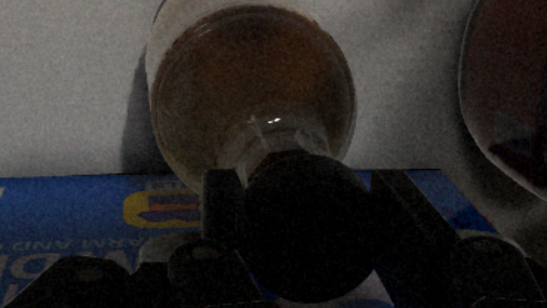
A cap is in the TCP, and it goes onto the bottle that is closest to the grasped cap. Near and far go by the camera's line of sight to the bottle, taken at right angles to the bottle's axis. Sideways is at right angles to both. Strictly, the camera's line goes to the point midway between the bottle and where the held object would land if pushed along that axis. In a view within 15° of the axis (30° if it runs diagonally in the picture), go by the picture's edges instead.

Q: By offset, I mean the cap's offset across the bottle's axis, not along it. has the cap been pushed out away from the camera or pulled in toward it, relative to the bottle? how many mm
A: pulled in toward the camera, 2.2 mm
